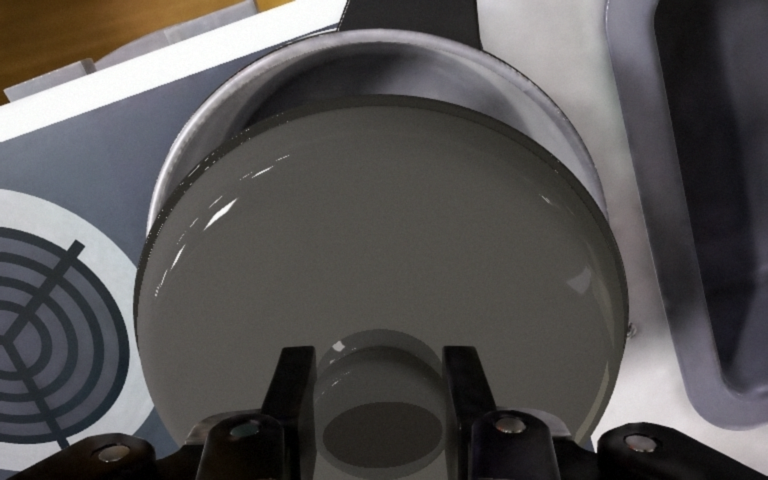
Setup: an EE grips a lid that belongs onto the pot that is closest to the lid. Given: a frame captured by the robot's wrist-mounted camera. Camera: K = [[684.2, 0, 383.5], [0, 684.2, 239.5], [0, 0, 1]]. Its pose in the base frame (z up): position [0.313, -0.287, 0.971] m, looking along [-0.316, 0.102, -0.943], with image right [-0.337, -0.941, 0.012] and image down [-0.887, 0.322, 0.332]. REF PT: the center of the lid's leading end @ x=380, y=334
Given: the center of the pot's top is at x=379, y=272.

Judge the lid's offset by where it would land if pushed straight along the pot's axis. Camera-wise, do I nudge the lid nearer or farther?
nearer

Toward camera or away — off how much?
10.3 mm away from the camera.

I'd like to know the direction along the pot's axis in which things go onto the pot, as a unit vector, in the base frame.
[0.00, 0.00, -1.00]

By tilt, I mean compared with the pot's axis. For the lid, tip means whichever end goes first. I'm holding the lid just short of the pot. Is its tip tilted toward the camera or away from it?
Toward the camera.

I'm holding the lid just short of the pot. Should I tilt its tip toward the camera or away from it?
Away from the camera.

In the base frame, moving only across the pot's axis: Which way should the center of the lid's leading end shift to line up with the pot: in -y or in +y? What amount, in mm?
-y, 3.1 mm

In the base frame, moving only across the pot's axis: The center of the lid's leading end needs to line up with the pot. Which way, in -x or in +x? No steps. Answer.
+x

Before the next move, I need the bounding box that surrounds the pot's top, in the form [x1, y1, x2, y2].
[144, 31, 612, 464]

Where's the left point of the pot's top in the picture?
x=145, y=275

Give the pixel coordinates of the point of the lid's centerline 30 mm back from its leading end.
x=380, y=411

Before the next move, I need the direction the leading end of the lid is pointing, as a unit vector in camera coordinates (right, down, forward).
[0.00, -0.41, 0.91]

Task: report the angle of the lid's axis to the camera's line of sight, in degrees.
32°

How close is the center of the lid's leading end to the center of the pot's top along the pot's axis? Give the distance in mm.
16.5 mm

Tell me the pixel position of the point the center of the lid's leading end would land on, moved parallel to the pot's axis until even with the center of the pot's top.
x=380, y=307

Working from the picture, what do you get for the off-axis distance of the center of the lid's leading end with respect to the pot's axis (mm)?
10.3 mm
